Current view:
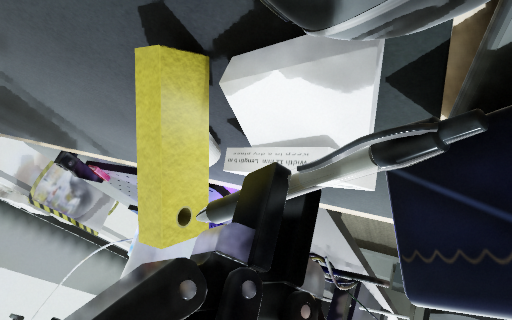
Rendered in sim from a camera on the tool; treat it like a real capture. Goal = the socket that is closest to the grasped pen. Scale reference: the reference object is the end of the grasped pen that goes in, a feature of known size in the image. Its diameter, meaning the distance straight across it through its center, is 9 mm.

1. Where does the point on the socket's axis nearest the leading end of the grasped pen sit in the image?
x=193, y=219
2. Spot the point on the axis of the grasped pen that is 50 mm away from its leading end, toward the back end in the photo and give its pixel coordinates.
x=254, y=198
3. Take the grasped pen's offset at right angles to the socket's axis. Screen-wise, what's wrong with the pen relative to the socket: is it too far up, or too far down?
It's too far up on the screen.
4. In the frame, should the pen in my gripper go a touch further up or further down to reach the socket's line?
down
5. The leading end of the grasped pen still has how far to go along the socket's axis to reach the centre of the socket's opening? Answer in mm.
6.6 mm
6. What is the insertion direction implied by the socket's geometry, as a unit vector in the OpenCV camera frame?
[-0.82, -0.08, 0.57]
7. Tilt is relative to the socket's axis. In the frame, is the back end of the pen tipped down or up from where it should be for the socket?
up
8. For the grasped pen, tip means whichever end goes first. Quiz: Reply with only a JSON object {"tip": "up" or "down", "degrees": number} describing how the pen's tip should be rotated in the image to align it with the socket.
{"tip": "up", "degrees": 14}
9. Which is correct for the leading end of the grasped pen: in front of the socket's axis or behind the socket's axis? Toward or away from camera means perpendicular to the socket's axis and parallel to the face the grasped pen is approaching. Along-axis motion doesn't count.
Behind
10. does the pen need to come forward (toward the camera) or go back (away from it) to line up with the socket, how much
forward, 3.7 mm
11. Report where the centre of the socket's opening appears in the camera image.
x=184, y=216
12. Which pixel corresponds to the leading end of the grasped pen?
x=199, y=217
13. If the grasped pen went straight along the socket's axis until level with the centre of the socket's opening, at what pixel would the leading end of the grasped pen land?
x=189, y=215
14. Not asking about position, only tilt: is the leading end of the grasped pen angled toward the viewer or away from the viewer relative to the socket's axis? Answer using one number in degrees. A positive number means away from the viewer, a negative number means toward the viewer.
23
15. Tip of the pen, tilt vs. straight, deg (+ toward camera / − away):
-23°
